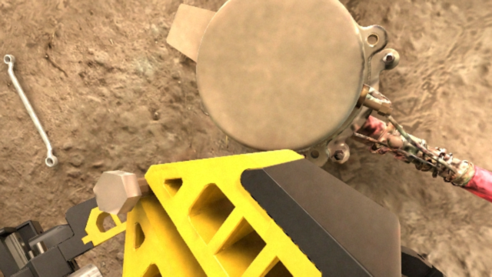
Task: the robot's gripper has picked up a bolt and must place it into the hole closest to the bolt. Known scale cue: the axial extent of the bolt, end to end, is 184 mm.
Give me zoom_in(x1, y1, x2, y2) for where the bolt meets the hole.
zoom_in(270, 120, 370, 220)
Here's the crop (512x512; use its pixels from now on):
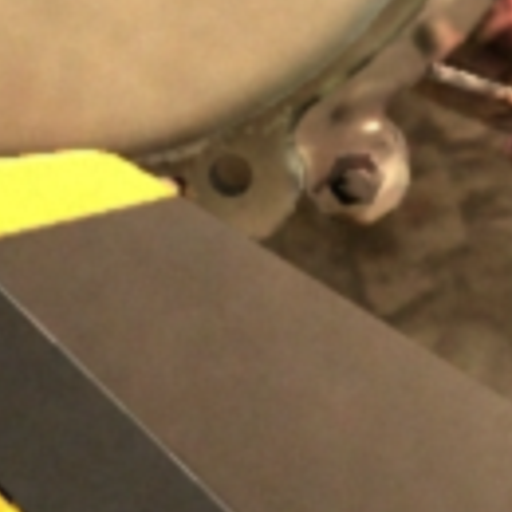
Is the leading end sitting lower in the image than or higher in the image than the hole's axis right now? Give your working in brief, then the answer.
Leading end at (176, 196), hole at (230, 175)
Gap along the axis ≈ 3.8 mm
Pushed straight in, it lands at (180, 192)
Its miss has a component of 18.8 px down in the image
Scale that way ≈ 7.17 px/mm
Offset = 18.8 / 7.17 = 2.6 mm
Answer: lower
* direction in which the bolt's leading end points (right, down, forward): [0.40, 0.01, 0.92]
